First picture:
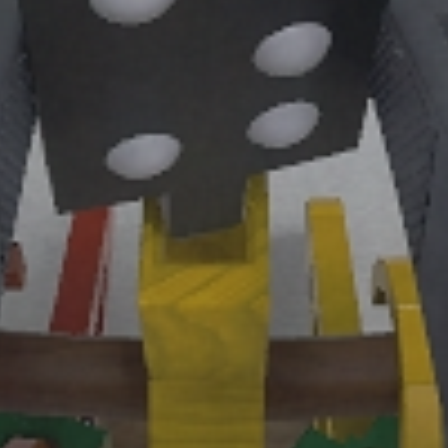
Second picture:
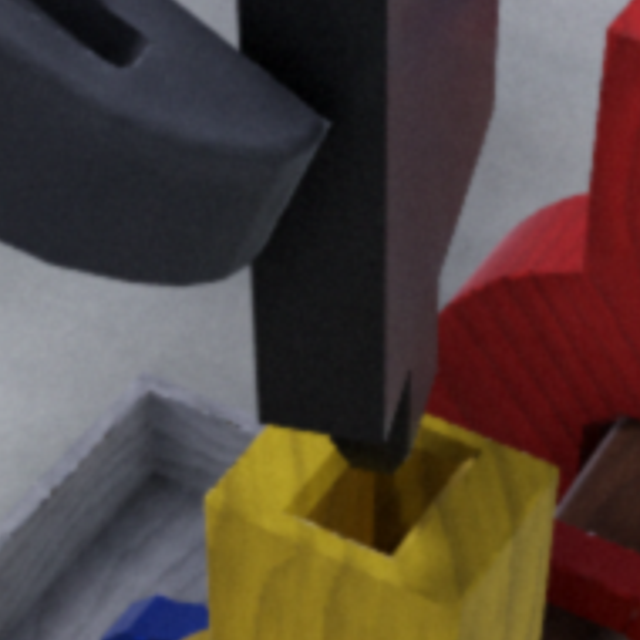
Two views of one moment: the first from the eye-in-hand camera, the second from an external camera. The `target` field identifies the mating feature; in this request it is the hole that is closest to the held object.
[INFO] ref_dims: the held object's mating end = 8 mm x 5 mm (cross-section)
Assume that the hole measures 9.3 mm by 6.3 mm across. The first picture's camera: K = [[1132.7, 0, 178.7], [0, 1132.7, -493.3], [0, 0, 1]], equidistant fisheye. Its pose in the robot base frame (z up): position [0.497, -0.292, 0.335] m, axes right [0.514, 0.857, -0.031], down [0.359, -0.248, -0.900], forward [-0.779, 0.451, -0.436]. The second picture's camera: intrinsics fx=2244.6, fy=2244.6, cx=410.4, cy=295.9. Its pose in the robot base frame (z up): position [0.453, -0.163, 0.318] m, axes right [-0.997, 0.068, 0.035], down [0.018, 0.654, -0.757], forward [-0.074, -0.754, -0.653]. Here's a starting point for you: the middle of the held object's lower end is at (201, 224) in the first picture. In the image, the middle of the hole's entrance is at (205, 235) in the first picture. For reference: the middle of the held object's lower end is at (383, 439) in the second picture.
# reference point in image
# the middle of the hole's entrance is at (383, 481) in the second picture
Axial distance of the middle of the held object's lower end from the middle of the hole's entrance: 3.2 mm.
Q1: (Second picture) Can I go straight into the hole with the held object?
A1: No. Turn the held object 16.0 deg clockwise, as seen from its tail end. Then guide it straight in.
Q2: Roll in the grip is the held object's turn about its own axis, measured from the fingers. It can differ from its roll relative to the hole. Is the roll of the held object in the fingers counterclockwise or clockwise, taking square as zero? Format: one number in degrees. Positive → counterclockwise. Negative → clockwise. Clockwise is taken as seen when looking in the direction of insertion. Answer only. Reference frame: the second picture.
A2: 14.9
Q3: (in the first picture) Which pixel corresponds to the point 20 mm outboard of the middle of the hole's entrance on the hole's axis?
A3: (201, 144)
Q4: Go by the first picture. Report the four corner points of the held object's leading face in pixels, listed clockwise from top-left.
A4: (164, 216), (227, 202), (237, 232), (173, 246)
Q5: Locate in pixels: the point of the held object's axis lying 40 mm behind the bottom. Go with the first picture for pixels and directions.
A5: (206, 6)
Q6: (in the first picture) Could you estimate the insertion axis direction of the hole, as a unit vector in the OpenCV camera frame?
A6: [0.03, 0.90, 0.44]
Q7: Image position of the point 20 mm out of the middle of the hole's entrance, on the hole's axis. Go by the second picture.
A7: (393, 233)
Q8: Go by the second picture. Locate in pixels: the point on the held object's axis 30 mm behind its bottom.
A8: (385, 42)
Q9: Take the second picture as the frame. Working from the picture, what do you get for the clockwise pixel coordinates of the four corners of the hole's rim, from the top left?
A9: (374, 413), (470, 452), (394, 553), (293, 510)
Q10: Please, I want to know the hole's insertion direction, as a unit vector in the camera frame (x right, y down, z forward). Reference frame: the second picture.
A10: [-0.04, 0.76, 0.65]
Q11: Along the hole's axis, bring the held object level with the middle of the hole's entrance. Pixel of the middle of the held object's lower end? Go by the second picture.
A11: (382, 475)
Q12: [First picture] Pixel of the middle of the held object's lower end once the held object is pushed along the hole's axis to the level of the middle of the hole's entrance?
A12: (201, 237)
